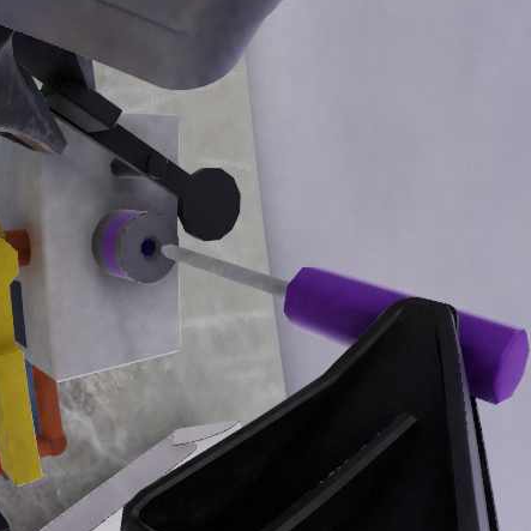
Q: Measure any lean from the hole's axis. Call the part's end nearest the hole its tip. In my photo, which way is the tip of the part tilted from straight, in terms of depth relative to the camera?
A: Toward the camera
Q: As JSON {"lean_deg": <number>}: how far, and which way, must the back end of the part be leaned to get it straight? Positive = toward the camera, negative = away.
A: {"lean_deg": 2}
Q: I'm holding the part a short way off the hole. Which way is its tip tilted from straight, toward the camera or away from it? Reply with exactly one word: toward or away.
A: toward
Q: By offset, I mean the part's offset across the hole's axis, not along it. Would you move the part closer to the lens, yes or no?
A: No
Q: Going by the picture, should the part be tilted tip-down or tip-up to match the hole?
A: tip-down
